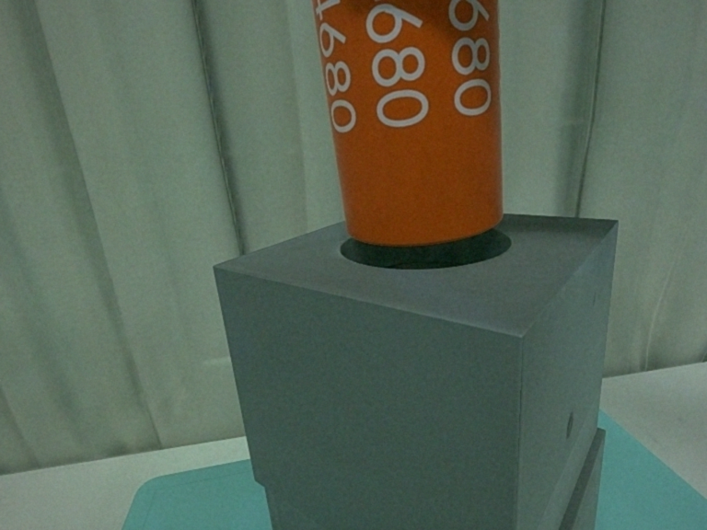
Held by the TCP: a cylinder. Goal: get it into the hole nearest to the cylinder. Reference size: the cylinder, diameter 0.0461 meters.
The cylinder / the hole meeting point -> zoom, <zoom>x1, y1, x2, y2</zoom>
<zoom>260, 0, 650, 390</zoom>
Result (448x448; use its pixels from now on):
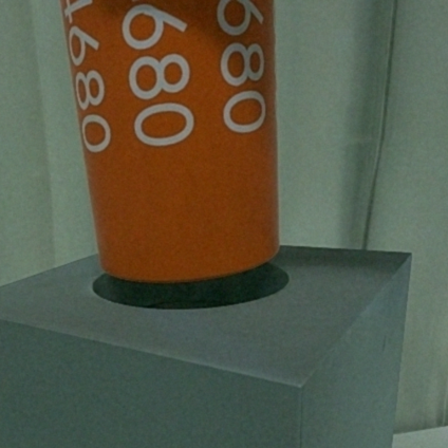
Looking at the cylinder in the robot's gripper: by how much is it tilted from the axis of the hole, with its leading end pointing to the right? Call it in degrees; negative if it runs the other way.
3
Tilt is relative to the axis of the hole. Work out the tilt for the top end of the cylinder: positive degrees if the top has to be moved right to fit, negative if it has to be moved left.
+3°
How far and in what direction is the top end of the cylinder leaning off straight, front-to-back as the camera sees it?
3° toward the camera
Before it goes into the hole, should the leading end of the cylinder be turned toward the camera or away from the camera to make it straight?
toward
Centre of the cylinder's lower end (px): (186, 254)
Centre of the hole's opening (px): (187, 278)
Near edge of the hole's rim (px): (188, 309)
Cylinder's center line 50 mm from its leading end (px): (168, 42)
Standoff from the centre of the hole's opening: 6 mm
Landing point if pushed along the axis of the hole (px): (187, 277)
